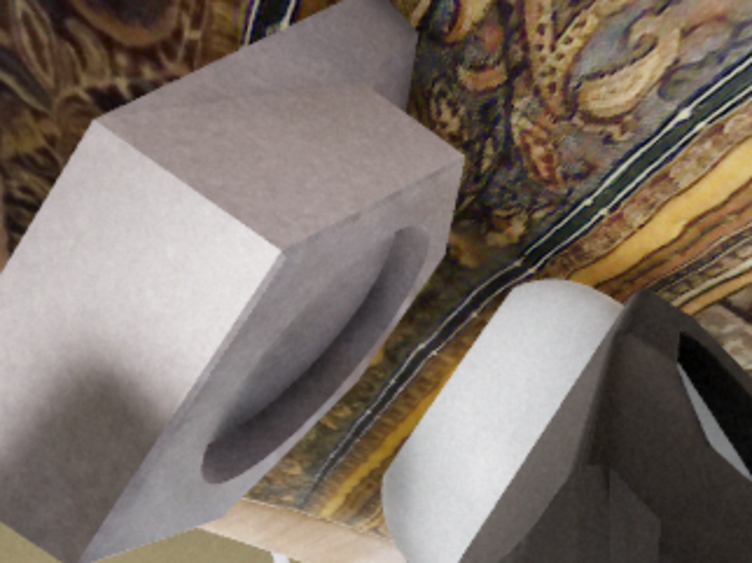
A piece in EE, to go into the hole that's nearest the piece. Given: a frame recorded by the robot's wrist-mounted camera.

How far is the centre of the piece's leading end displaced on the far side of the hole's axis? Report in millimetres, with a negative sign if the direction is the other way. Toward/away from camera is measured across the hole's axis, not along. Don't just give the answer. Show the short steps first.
Leading end at (452, 376), hole at (338, 346)
Gap along the axis ≈ 24.4 mm
Pushed straight in, it lands at (360, 311)
Its miss has a component of 5.2 px towards the camera
Scale that way ≈ 1.13 px/mm
Offset = 5.2 / 1.13 = 4.6 mm
=> -4.6
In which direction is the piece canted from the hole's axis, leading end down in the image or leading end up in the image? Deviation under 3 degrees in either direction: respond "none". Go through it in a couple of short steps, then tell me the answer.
Leading end at (452, 376)
20 mm back along its center line: (527, 427)
If it were straight, that would be at (526, 428)
The difference has a component of 1.4 px up in the image
At about 4.69 px/mm, that's 1.4 / 4.69 = 0.3 mm
Its rear end leans asin(0.3 / 20) = 1° that way, so its leading end points down in the image
=> none
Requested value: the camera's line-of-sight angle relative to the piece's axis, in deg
90
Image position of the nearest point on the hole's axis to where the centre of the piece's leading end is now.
(428, 409)
